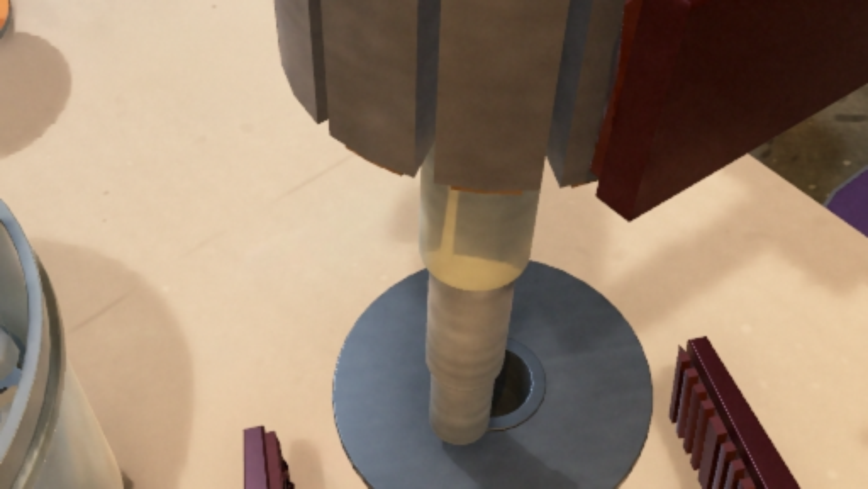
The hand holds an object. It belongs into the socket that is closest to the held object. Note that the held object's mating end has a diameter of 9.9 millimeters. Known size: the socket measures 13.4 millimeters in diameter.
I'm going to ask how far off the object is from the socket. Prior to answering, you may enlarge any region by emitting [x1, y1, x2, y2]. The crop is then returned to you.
[350, 259, 580, 489]
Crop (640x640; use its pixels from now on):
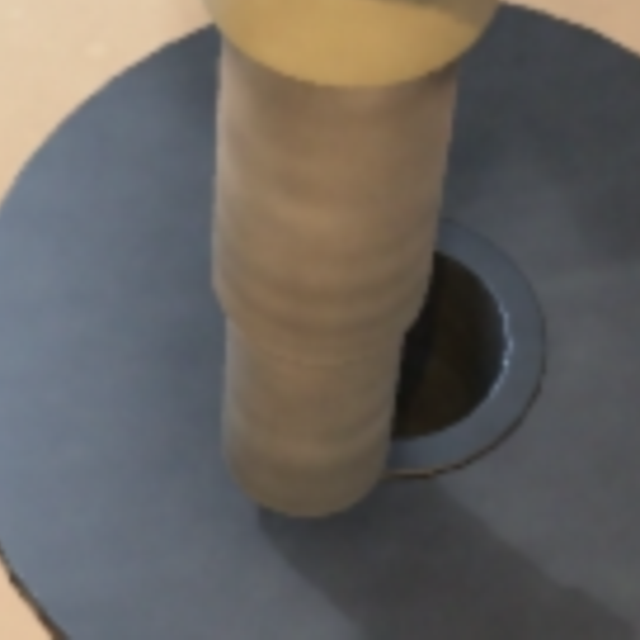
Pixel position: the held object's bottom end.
[304, 451]
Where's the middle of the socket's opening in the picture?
[394, 338]
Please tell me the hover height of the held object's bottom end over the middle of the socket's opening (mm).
1.5
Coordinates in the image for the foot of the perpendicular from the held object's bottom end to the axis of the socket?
[394, 326]
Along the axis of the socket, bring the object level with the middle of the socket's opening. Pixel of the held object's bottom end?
[304, 463]
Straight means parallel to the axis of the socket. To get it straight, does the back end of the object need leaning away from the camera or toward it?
Toward the camera
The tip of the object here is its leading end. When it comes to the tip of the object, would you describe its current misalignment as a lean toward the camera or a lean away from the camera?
Toward
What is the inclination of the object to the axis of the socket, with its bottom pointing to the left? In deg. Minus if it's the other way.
4.0
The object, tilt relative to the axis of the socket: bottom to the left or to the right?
left
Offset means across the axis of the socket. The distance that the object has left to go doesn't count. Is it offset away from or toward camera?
Toward
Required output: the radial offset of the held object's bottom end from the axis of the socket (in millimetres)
10.2
